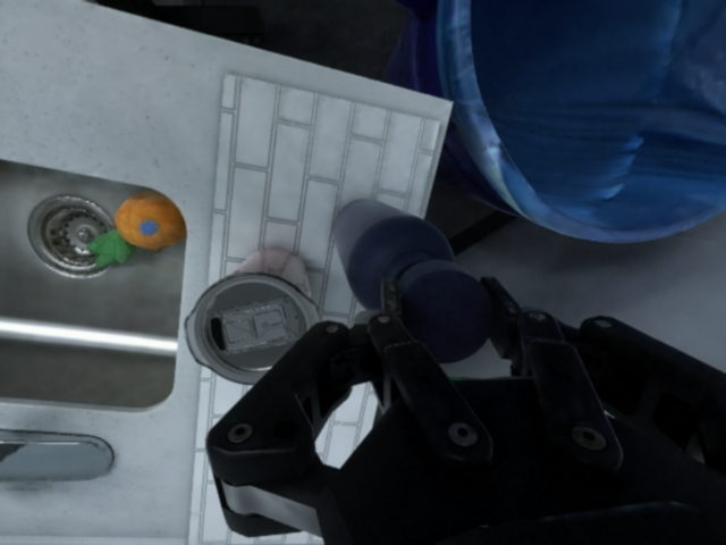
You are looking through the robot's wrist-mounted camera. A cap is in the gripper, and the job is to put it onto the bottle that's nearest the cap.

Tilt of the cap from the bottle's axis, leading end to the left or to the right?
right
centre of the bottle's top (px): (422, 292)
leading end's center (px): (434, 300)
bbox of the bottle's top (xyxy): [389, 260, 455, 323]
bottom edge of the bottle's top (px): (421, 324)
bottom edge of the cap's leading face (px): (432, 340)
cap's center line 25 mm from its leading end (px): (444, 317)
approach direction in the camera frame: [-0.14, -0.27, 0.95]
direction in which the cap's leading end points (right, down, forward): [0.03, -0.21, 0.98]
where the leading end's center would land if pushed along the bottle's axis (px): (425, 291)
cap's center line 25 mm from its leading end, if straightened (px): (453, 320)
